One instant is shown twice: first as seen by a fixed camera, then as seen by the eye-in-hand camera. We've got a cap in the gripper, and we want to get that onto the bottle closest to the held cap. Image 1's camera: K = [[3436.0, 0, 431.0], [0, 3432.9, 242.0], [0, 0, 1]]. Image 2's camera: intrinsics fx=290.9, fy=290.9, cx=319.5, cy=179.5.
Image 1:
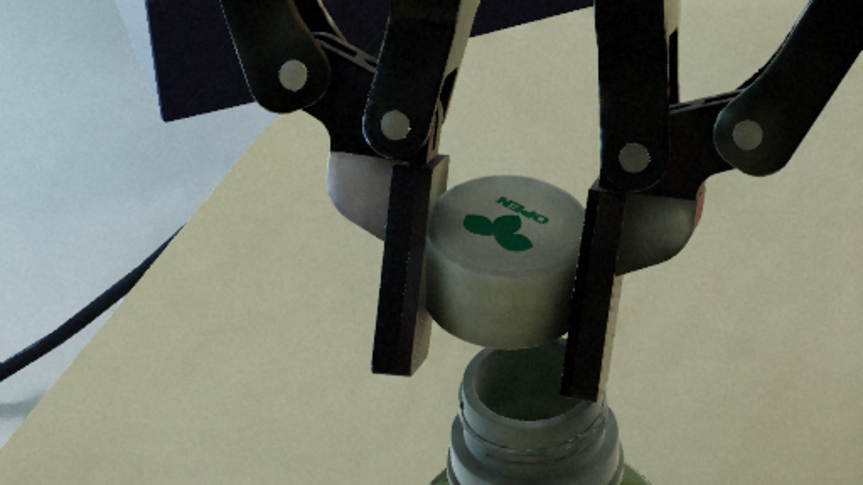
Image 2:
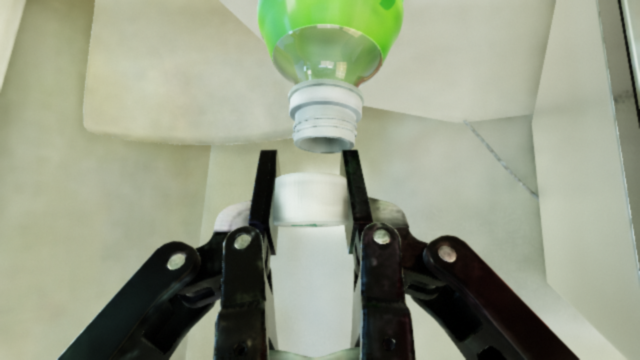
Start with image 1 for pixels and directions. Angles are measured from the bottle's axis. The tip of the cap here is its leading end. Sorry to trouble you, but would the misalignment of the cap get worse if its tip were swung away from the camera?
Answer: No
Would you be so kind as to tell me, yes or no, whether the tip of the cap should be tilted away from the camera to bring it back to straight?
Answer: Yes
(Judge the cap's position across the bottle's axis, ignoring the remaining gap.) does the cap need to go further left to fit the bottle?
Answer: no
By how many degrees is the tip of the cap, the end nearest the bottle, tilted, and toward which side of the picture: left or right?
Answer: 4° to the left
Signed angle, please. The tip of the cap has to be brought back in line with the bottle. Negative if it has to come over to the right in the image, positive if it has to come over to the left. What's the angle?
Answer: -4°
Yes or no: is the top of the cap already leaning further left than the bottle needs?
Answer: no
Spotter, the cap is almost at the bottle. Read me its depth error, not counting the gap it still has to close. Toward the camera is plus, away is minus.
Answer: -5 mm
